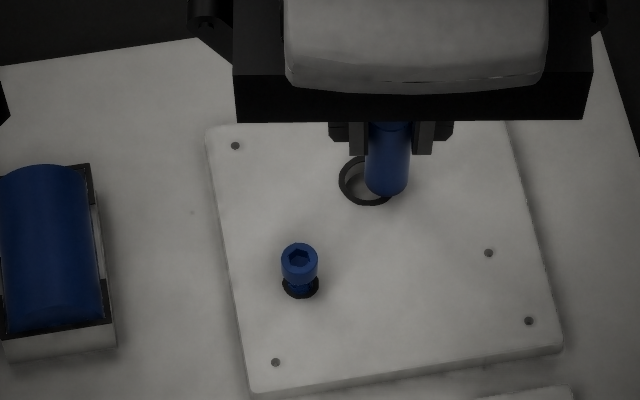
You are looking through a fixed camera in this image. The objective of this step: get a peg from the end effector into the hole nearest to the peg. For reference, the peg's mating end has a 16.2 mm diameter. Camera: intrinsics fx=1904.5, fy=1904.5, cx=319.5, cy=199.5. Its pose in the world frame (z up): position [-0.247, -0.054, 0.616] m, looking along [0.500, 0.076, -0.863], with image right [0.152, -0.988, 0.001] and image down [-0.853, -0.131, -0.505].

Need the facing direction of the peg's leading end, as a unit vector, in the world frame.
[0.07, 0.01, -1.00]
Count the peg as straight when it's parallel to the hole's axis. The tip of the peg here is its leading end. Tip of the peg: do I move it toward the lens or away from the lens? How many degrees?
Toward the lens, 4°
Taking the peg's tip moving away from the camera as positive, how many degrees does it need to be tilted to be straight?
-4°
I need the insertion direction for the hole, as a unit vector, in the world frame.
[0.00, 0.00, -1.00]
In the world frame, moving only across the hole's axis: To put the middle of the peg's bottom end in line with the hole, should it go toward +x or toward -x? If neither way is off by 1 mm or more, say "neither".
neither
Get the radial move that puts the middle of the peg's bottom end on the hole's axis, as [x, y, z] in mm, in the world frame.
[-0.4, 6.7, 0.0]
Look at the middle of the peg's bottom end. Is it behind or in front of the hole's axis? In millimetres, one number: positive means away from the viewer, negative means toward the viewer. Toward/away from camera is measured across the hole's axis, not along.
-0.2
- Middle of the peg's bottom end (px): x=386, y=177
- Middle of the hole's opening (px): x=367, y=180
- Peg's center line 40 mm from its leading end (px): x=389, y=125
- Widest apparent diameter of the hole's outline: 47 px
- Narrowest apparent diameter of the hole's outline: 40 px
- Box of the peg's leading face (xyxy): [364, 158, 408, 197]
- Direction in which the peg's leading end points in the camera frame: [0.00, 0.44, 0.90]
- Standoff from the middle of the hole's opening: 2.7 mm
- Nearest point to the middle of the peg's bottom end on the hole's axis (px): x=368, y=176
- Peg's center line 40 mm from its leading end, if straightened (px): x=389, y=118
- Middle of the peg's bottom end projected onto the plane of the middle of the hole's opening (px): x=386, y=181
